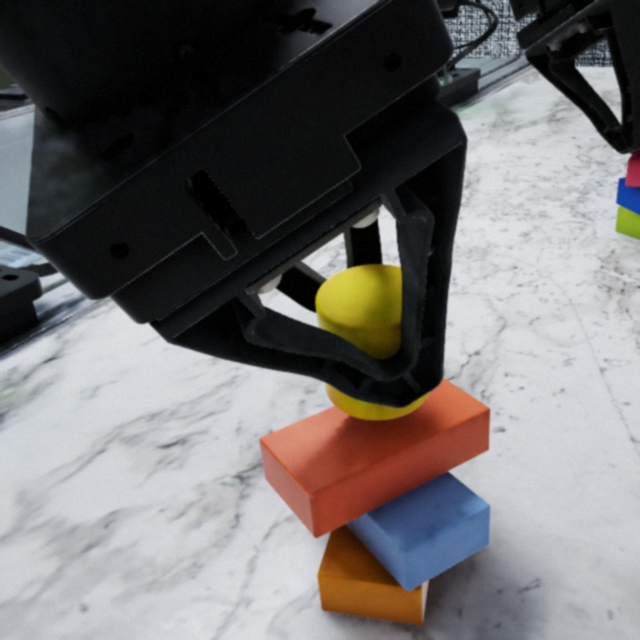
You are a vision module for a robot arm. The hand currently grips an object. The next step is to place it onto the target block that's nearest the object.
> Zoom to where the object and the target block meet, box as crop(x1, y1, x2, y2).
crop(220, 170, 600, 550)
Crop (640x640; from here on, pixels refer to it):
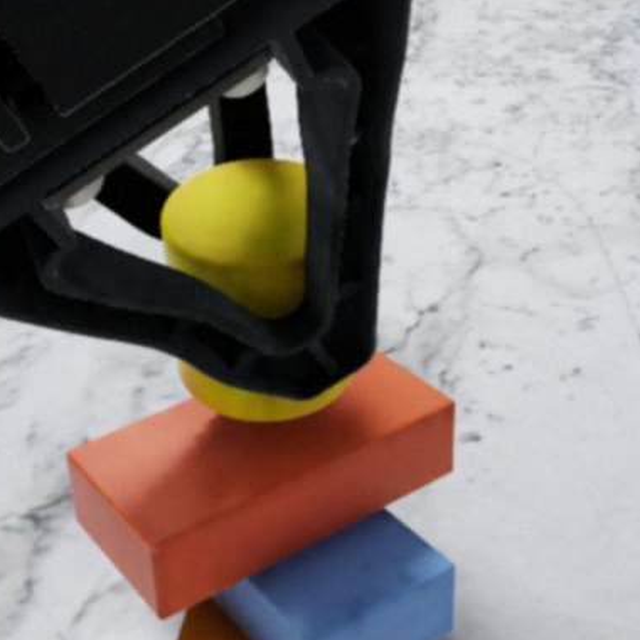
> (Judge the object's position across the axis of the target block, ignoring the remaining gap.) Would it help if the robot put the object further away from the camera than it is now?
No
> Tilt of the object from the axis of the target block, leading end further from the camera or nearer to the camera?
further
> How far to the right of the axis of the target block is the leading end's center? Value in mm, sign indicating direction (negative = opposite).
1
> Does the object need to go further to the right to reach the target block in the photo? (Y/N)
N
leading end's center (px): (266, 360)
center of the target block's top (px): (261, 425)
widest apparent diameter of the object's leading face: 180 px
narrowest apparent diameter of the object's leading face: 120 px
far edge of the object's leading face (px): (262, 304)
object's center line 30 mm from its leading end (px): (258, 213)
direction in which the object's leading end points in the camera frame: [0.09, 0.80, 0.59]
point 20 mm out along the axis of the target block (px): (255, 324)
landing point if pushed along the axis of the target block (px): (269, 409)
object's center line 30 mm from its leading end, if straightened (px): (256, 198)
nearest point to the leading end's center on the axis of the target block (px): (258, 376)
